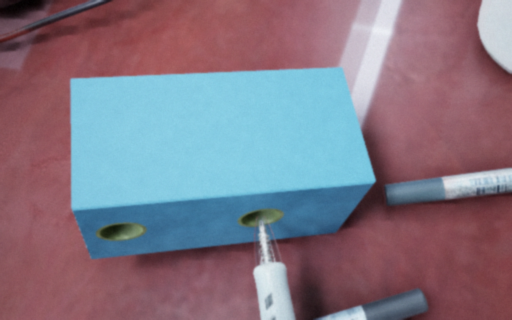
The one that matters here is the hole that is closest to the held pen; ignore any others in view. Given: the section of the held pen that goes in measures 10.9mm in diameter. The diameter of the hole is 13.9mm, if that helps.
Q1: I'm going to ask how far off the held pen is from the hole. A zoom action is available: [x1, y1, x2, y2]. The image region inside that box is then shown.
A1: [170, 160, 330, 320]
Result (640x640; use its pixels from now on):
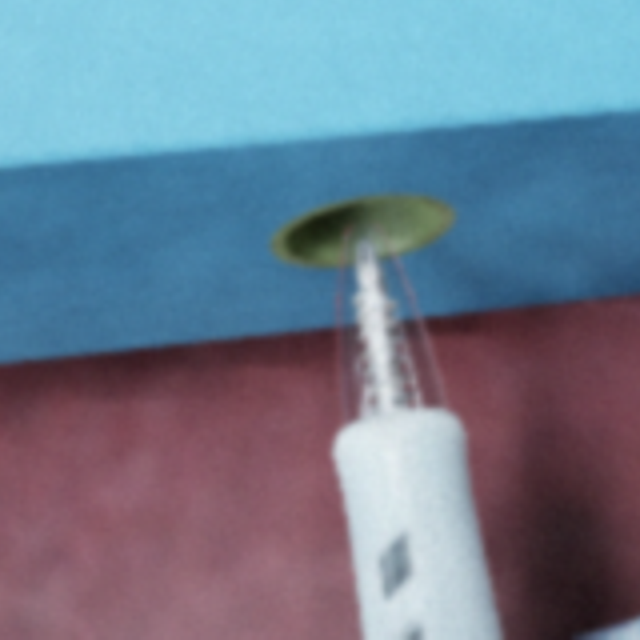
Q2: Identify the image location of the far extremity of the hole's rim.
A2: (367, 259)
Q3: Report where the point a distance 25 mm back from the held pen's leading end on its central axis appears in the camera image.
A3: (413, 520)
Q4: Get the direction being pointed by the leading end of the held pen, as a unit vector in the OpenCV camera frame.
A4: [-0.16, -0.89, 0.42]
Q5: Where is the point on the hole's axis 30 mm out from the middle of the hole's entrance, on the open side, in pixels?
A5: (424, 577)
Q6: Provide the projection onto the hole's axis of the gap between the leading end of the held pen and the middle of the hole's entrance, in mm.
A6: 1 mm
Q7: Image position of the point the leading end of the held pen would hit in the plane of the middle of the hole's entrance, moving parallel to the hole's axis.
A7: (360, 213)
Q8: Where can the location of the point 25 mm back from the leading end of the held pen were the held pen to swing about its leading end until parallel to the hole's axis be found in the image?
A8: (414, 517)
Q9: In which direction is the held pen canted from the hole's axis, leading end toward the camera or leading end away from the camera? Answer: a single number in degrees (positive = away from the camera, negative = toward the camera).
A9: -2.1
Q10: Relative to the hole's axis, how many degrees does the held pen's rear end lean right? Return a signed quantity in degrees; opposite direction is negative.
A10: -0.4
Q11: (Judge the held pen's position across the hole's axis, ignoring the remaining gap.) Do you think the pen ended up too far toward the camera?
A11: Yes
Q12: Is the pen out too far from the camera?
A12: No
